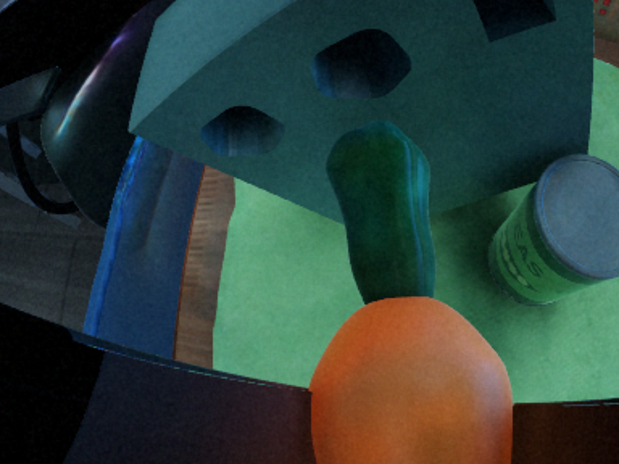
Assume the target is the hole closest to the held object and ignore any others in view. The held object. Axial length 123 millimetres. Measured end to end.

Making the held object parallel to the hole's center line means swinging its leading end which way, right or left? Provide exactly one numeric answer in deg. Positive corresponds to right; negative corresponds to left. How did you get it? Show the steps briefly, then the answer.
Leading end at (371, 136)
50 mm back along its center line: (415, 436)
If it were straight, that would be at (424, 431)
The difference has a component of 9.5 px left
At about 6.86 px/mm, that's 9.5 / 6.86 = 1.4 mm
Its tail end leans asin(1.4 / 50) = 2° that way, so its leading end points right
Answer: -2
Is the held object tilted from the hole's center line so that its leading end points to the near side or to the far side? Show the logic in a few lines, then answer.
If it were straight, the held object would be seen about 57° from end-on
It's seen about 54° from end-on
Its tail end leans 57 - 54 = 3° to the near side, so its leading end points to the far side
Answer: far side
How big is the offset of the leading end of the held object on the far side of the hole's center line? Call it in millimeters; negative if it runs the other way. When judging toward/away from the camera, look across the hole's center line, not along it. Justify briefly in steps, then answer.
Leading end at (371, 136), hole at (362, 68)
Gap along the axis ≈ 16.9 mm
Pushed straight in, it lands at (358, 69)
Its miss has a component of 0.6 px to the far side
Scale that way ≈ 3.3 px/mm
Offset = 0.6 / 3.3 = 0.2 mm
Answer: 0.2
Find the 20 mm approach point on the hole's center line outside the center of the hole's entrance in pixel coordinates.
(378, 149)
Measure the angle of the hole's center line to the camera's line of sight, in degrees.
46
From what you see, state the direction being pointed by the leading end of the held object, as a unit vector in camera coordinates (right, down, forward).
[-0.13, -0.94, 0.32]
